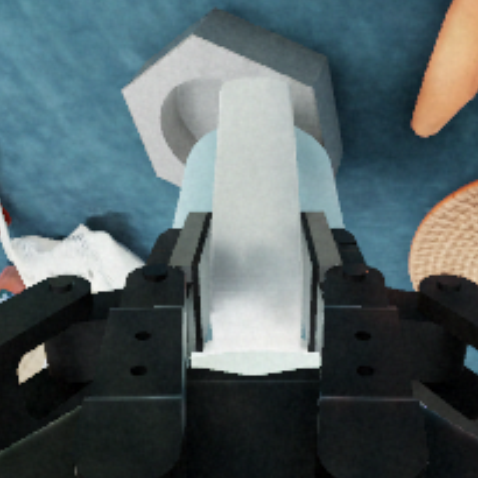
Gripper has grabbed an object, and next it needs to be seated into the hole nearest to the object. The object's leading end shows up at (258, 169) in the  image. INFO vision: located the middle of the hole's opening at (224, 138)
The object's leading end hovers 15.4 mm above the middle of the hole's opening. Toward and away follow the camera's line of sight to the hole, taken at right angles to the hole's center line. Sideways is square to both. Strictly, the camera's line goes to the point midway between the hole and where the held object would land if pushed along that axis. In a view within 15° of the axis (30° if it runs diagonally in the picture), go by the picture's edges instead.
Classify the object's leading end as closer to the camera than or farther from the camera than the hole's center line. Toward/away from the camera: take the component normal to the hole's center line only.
Closer
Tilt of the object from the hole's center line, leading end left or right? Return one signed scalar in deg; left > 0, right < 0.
18.6
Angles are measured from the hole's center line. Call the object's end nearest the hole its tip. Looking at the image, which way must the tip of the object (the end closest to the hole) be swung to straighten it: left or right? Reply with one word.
right
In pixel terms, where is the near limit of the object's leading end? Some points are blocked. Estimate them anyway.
(285, 120)
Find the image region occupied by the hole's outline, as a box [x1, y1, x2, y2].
[159, 77, 293, 190]
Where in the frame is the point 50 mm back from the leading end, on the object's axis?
(258, 264)
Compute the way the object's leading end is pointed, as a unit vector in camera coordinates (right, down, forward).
[0.01, -0.73, 0.68]
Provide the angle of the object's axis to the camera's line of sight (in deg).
47.8°
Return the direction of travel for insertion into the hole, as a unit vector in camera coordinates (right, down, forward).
[0.32, -0.65, 0.69]
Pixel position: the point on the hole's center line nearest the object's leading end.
(212, 159)
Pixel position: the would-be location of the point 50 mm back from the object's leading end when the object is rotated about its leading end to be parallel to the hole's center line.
(217, 254)
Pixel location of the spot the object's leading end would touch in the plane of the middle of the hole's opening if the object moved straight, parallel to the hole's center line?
(268, 148)
